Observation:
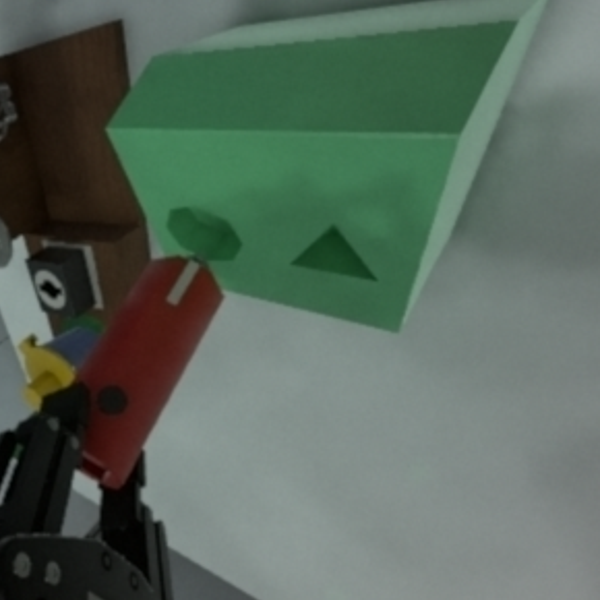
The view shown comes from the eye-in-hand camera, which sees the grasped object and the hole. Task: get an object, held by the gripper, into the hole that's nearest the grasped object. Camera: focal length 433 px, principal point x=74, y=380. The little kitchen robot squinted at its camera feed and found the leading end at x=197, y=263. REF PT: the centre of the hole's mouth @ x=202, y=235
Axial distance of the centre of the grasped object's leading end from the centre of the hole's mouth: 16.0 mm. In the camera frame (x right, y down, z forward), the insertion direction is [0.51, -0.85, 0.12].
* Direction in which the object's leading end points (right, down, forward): [0.51, -0.78, 0.35]
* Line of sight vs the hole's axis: 59°
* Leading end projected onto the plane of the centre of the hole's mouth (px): x=214, y=233
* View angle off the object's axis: 49°
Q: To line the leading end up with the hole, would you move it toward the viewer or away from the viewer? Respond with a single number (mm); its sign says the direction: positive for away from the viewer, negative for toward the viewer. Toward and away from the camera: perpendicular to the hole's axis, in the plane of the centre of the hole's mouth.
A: 6
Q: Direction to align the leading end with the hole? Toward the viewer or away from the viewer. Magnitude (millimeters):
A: Away, 6 mm
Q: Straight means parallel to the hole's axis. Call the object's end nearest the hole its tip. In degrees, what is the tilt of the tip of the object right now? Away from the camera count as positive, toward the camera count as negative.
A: +14°
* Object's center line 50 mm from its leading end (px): x=146, y=349
